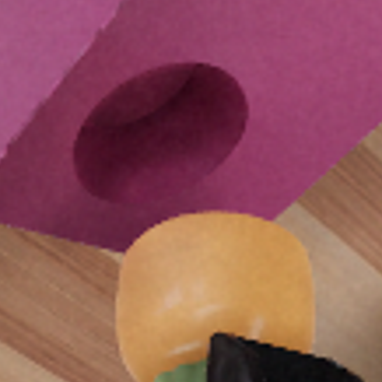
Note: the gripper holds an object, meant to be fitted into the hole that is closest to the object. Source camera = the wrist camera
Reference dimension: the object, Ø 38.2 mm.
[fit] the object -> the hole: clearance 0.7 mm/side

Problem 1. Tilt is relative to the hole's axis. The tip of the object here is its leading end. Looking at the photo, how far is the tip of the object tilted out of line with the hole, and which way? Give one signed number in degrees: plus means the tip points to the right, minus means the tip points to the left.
21°
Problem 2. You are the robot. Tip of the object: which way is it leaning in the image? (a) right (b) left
a
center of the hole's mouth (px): [162, 138]
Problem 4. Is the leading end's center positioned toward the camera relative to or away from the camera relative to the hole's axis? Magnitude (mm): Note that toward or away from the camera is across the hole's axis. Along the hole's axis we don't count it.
away, 8.9 mm
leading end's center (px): [214, 266]
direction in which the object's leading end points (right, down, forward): [-0.01, -0.89, 0.46]
